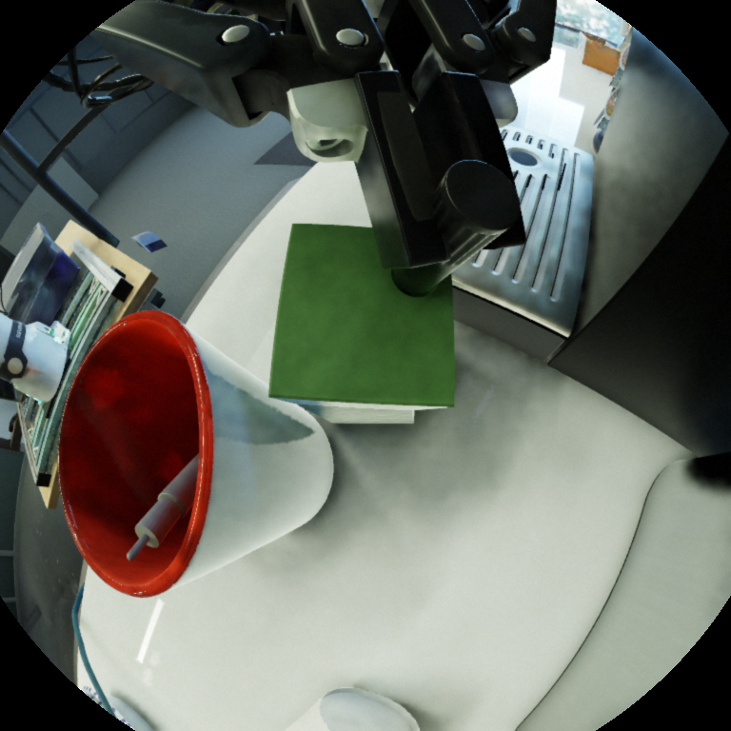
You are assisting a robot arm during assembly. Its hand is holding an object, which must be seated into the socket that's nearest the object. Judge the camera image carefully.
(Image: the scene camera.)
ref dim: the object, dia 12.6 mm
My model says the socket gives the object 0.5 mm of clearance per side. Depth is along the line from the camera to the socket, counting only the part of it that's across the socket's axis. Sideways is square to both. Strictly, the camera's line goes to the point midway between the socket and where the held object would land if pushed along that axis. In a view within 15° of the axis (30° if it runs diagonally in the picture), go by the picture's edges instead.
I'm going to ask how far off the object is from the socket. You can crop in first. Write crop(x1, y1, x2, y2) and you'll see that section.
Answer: crop(300, 80, 540, 320)
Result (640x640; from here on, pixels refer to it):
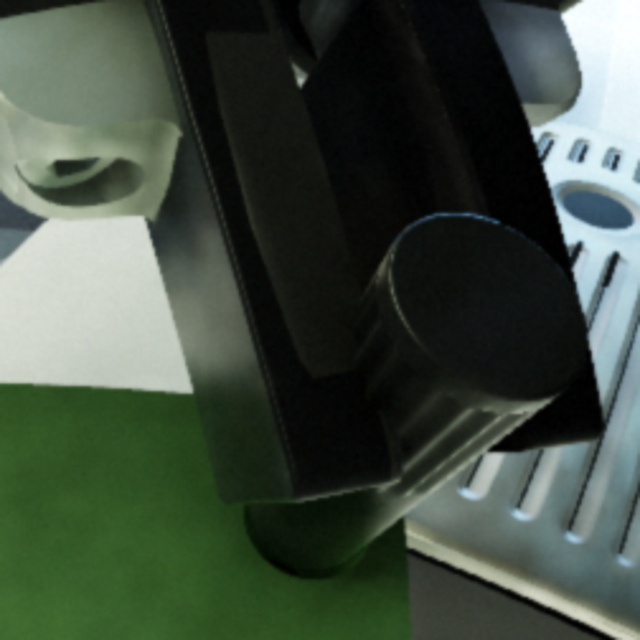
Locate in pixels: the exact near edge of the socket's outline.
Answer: (281, 571)
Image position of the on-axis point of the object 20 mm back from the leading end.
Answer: (372, 438)
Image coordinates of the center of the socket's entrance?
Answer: (308, 519)
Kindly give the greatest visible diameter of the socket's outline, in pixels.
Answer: 131 px
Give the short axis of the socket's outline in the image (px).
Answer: 110 px
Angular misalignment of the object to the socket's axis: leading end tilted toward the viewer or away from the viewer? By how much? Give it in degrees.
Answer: away, 9°
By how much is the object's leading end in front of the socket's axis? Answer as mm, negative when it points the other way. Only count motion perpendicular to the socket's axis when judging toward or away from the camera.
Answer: -0.1
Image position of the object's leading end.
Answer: (309, 510)
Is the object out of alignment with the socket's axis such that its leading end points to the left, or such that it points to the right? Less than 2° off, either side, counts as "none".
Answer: left
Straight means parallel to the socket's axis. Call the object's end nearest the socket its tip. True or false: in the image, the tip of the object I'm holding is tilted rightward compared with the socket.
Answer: False
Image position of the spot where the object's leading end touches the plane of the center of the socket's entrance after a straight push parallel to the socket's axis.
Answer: (306, 517)
